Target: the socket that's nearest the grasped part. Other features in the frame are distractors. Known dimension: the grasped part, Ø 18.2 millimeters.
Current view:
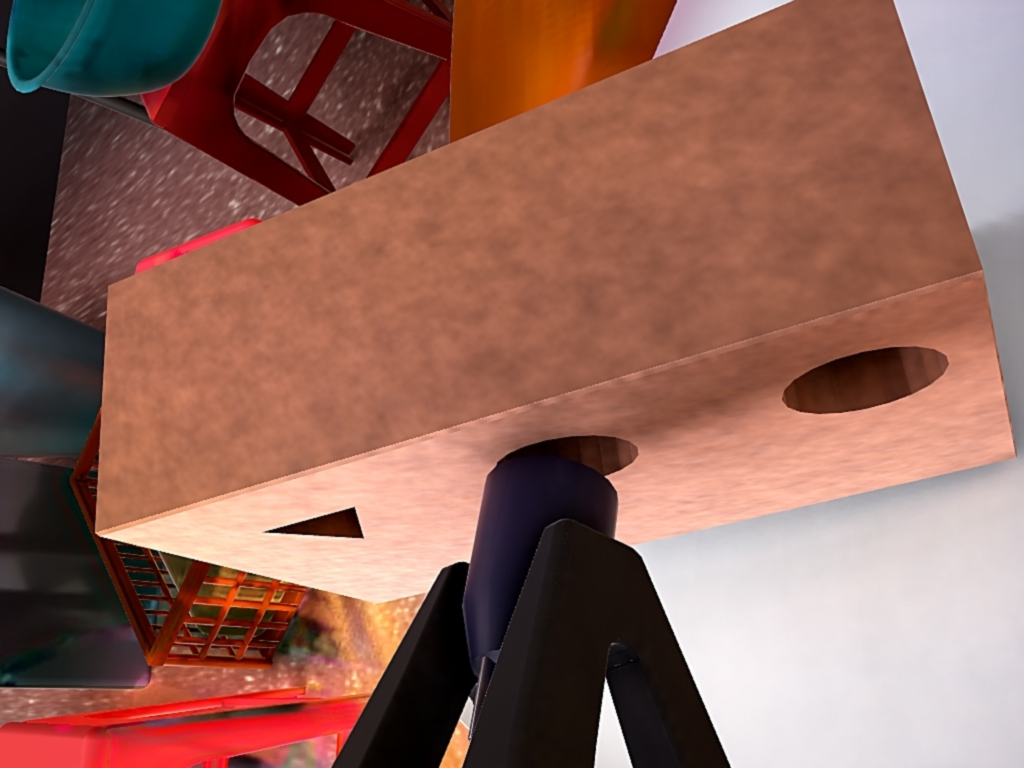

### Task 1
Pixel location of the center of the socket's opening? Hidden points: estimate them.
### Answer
[566, 462]

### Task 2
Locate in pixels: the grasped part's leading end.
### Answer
[550, 495]

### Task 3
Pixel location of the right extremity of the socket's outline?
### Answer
[639, 452]

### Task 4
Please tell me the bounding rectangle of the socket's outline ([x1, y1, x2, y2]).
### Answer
[495, 435, 638, 485]

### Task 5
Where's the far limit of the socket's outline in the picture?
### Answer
[569, 484]

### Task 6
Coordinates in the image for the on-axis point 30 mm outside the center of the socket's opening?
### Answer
[597, 682]

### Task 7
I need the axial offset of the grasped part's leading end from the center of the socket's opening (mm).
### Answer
5.2 mm

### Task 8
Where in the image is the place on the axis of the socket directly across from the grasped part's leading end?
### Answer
[571, 497]

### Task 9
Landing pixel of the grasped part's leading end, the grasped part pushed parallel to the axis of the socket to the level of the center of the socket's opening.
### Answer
[546, 459]

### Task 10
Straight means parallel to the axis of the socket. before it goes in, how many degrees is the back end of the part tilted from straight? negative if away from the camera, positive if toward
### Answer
+17.1°

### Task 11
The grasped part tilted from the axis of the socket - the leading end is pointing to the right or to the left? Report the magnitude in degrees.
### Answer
right, 13.2 degrees

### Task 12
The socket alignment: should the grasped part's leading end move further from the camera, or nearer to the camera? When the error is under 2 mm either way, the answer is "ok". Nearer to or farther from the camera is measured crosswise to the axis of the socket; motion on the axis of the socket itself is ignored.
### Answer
further

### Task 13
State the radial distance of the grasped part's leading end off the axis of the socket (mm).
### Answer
3.7 mm

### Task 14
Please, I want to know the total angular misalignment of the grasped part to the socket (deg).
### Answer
21.5 degrees
